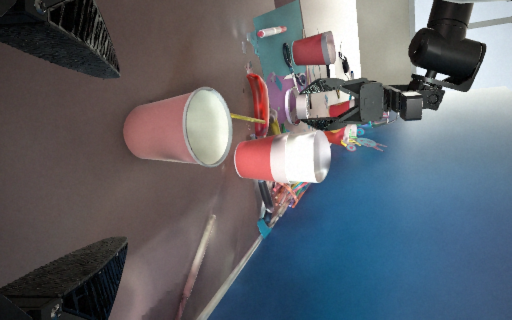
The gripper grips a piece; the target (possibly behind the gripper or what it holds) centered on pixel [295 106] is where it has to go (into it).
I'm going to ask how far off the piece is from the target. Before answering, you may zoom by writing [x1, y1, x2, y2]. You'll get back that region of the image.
[250, 50, 350, 150]
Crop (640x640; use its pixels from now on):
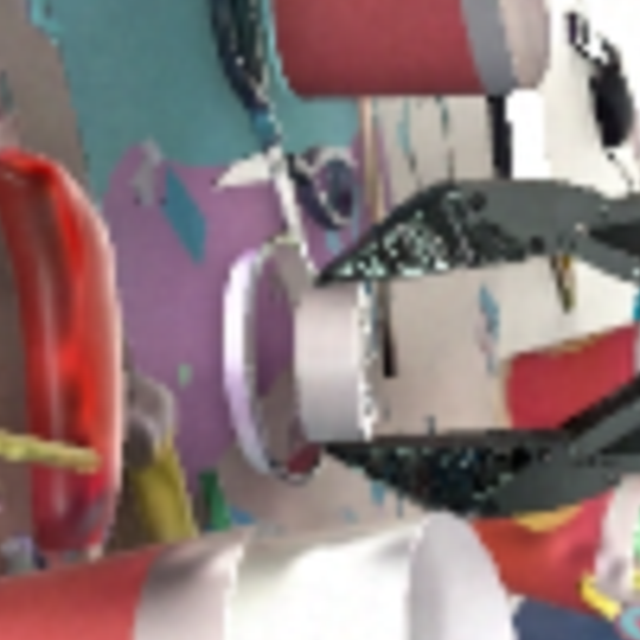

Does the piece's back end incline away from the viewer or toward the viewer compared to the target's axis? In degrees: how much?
Away, 11 degrees

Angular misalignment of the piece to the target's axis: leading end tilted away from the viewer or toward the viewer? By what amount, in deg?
Toward, 11 degrees

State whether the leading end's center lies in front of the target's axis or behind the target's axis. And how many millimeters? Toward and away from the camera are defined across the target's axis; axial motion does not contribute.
Can't tell exactly from this view: probably between 17.0 mm in front and 12.0 mm behind. A closer look or another angle would help.

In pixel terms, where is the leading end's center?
(305, 365)

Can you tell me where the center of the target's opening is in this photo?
(293, 361)

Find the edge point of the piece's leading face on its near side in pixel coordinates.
(295, 366)

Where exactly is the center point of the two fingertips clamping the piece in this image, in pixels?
(309, 366)

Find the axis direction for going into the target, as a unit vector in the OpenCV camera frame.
[-0.90, 0.02, 0.43]

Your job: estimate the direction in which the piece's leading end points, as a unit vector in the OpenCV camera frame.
[-0.97, 0.02, 0.25]

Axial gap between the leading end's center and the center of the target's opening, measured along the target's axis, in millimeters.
5.6 mm

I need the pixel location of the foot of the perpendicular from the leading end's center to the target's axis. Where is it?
(308, 359)

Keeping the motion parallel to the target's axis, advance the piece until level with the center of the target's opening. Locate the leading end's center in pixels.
(290, 366)

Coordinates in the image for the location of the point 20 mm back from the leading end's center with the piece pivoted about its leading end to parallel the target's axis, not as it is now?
(362, 360)
